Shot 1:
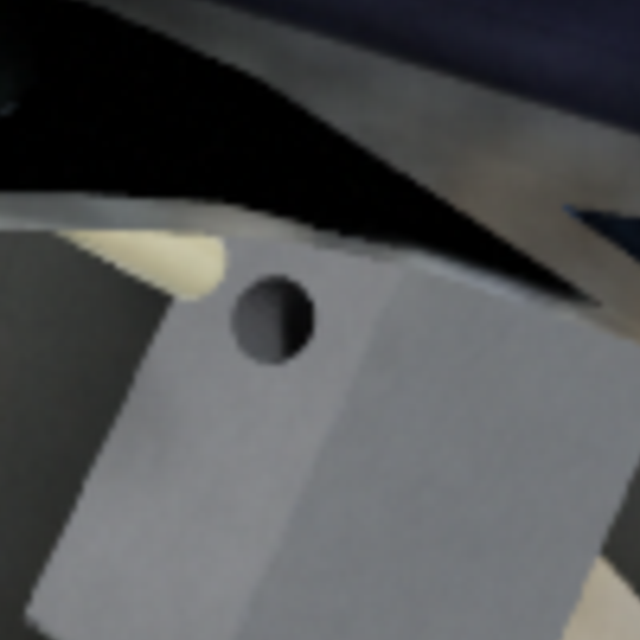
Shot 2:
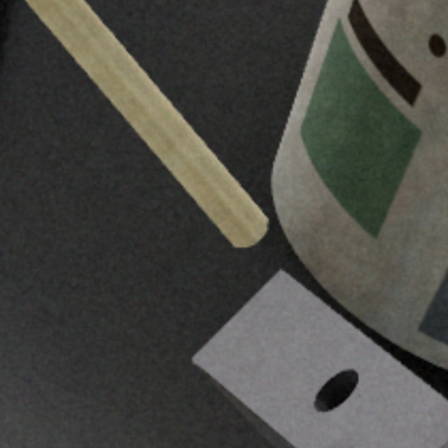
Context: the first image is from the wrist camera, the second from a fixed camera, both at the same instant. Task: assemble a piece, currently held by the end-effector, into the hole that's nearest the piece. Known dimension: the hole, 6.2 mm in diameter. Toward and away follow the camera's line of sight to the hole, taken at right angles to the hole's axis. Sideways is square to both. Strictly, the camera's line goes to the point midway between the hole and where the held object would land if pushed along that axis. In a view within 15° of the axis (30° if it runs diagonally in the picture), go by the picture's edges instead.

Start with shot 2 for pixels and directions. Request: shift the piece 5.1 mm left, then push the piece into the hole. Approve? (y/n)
No. Swing the piece's rear end 3° left and 3° away from the camera, pivoting on its leading end. Then make that move, and slide it straight in.
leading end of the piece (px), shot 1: (195, 264)
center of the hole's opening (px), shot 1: (272, 320)
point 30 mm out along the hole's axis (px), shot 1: (68, 184)
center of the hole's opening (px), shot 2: (336, 391)
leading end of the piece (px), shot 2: (253, 234)
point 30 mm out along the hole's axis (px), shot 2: (167, 212)
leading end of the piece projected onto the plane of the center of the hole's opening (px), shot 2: (370, 359)
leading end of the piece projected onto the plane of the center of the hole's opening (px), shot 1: (332, 355)
